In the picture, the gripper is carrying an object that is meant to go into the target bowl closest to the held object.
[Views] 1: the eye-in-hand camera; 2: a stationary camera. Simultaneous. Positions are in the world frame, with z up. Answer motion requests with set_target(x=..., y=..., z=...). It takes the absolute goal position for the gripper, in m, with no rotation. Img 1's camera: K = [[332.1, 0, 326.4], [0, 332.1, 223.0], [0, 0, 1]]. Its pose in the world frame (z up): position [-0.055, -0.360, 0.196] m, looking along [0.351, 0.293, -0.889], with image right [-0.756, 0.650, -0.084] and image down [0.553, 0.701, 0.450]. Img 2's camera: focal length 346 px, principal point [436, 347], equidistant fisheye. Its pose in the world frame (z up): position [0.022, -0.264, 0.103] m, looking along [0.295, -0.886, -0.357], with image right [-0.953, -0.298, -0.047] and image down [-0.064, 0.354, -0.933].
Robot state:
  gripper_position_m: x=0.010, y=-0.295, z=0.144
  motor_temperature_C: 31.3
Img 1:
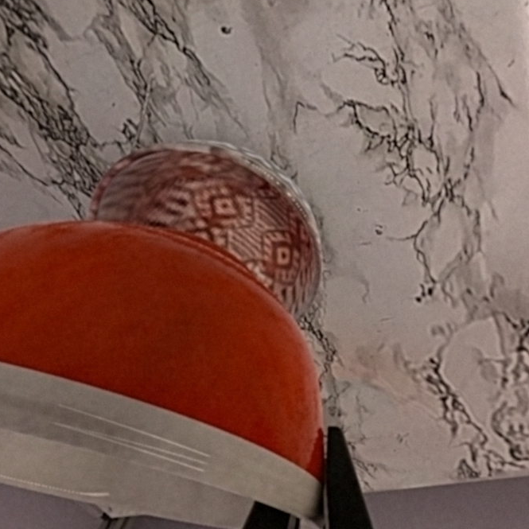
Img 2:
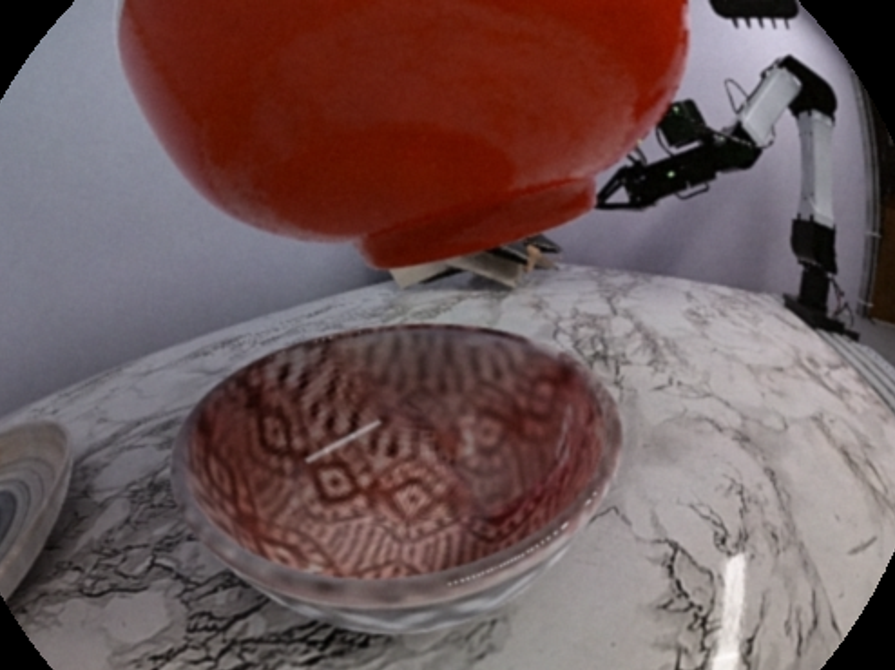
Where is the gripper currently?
x=0.010, y=-0.295, z=0.144
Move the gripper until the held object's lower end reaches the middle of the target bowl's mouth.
set_target(x=0.034, y=-0.290, z=0.103)
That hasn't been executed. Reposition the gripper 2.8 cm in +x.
set_target(x=0.038, y=-0.295, z=0.144)
